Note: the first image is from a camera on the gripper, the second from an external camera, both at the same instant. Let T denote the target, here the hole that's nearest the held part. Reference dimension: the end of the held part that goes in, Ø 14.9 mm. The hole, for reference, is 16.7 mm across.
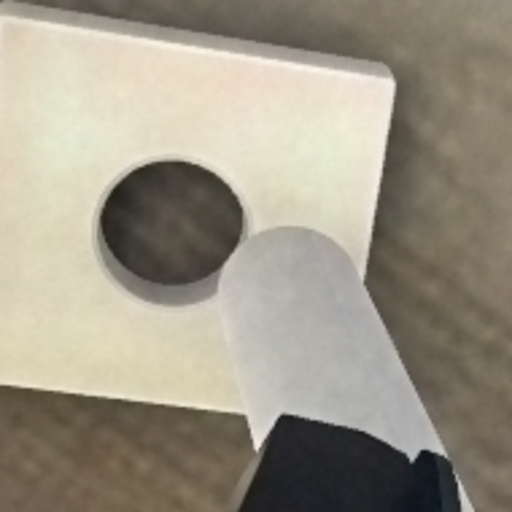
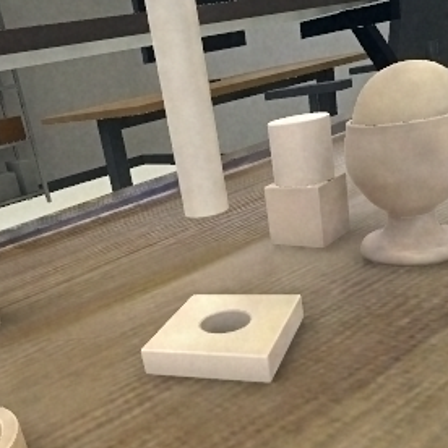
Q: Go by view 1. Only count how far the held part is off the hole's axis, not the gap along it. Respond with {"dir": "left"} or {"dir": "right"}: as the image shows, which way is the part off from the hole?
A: {"dir": "right"}
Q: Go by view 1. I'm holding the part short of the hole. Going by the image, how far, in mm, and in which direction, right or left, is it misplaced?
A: 11.1 mm, right
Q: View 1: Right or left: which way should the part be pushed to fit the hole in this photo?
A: It should be pushed to the left.
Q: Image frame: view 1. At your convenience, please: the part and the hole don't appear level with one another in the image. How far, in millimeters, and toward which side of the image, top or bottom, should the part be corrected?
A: Toward the bottom, 2.5 mm
